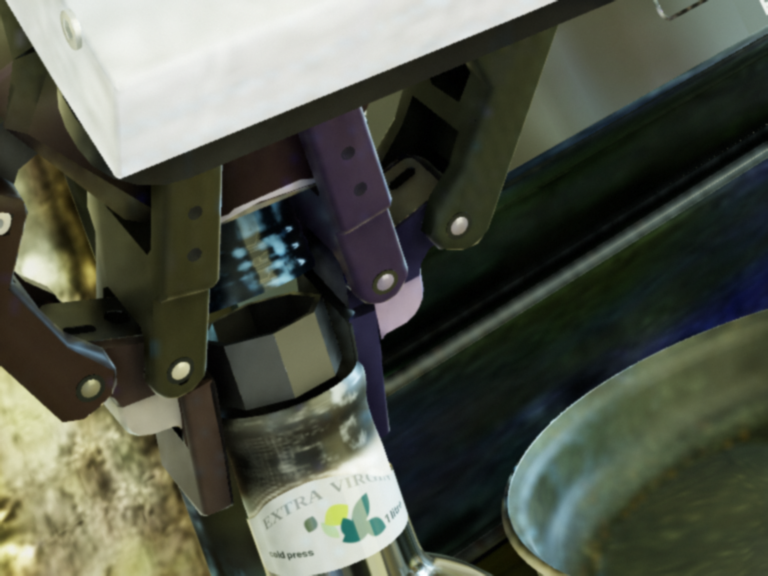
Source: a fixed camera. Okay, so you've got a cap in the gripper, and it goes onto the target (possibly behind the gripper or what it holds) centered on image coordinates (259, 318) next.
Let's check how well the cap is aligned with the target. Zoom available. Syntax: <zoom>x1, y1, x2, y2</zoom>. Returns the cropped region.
<zoom>140, 170, 430, 460</zoom>
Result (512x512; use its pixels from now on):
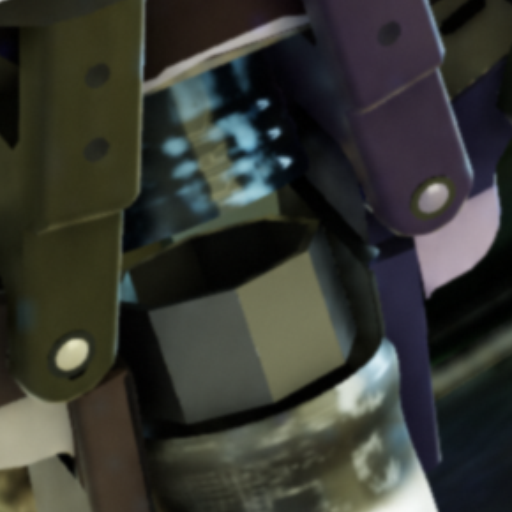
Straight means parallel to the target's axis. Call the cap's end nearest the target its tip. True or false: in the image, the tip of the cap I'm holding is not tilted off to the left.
True
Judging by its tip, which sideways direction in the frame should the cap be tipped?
Left
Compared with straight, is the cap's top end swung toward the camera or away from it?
The top end is swung away from the camera.
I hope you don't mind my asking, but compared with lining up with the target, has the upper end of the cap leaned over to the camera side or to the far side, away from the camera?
Far side
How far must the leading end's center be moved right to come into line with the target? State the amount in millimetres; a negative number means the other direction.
2
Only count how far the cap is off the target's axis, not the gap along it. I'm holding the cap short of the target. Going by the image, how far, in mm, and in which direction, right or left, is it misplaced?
2 mm, left
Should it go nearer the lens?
Yes
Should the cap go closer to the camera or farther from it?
Closer
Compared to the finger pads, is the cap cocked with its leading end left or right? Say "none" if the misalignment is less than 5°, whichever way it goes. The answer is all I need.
none
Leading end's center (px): [179, 217]
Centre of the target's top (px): [210, 261]
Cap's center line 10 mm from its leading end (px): [147, 136]
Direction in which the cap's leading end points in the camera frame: [0.36, 0.93, 0.12]
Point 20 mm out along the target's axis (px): [155, 100]
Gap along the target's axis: 5 mm
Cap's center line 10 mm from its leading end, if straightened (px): [151, 137]
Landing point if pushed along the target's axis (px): [194, 259]
